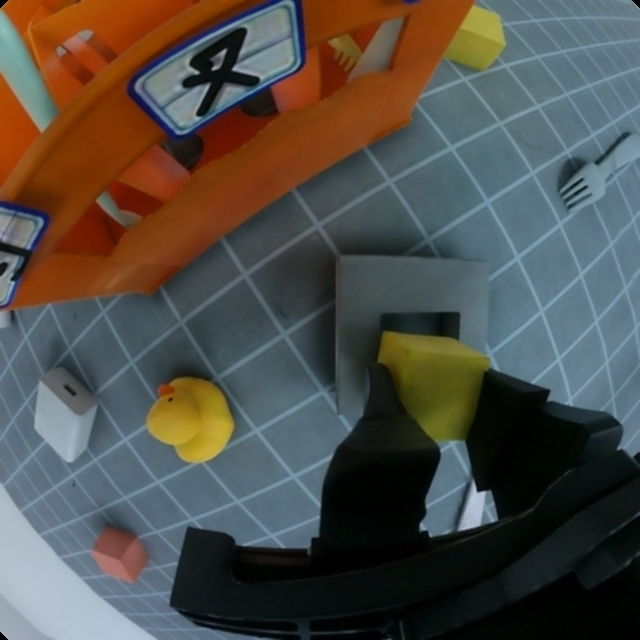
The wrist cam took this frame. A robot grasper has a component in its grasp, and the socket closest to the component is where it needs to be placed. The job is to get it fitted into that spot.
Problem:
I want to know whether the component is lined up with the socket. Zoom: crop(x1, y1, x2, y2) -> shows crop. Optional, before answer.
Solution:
crop(330, 260, 530, 460)
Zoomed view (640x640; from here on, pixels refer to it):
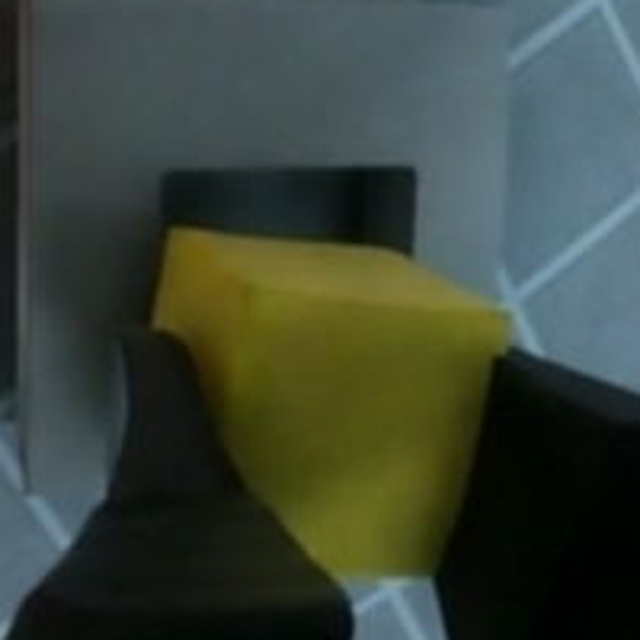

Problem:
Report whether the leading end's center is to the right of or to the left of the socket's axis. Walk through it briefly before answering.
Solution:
Leading end at (260, 355), socket at (288, 303)
Gap along the axis ≈ 2.5 mm
Pushed straight in, it lands at (255, 350)
Its miss has a component of 29.5 px to the left
Scale that way ≈ 6.54 px/mm
Offset = 29.5 / 6.54 = 4.5 mm
=> left

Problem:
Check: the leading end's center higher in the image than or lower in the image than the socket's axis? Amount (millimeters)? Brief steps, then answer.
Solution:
Leading end at (260, 355), socket at (288, 303)
Gap along the axis ≈ 2.5 mm
Pushed straight in, it lands at (255, 350)
Its miss has a component of 46.9 px toward the bottom of the picture
Scale that way ≈ 6.72 px/mm
Offset = 46.9 / 6.72 = 7.0 mm
=> 7.0 mm lower

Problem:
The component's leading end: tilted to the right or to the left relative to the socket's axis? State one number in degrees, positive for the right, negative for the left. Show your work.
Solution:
Leading end at (260, 355)
30 mm back along its center line: (336, 431)
If it were straight, that would be at (328, 426)
The difference has a component of 7.8 px to the right
At about 8.08 px/mm, that's 7.8 / 8.08 = 1.0 mm
Its rear end leans asin(1.0 / 30) = 2° that way, so its leading end points to the left
=> -2

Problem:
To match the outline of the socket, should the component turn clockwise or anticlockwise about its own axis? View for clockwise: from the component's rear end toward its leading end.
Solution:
anticlockwise

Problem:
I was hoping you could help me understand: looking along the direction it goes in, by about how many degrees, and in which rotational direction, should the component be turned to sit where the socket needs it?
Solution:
8° counterclockwise

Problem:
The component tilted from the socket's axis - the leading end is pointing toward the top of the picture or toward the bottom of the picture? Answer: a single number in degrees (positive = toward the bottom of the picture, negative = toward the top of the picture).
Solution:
-1

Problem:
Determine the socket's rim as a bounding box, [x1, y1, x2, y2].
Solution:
[149, 164, 418, 439]

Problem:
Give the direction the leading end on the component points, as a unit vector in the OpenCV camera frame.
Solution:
[-0.01, -0.14, 0.99]

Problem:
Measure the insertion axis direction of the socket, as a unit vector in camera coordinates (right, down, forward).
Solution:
[0.02, -0.11, 0.99]
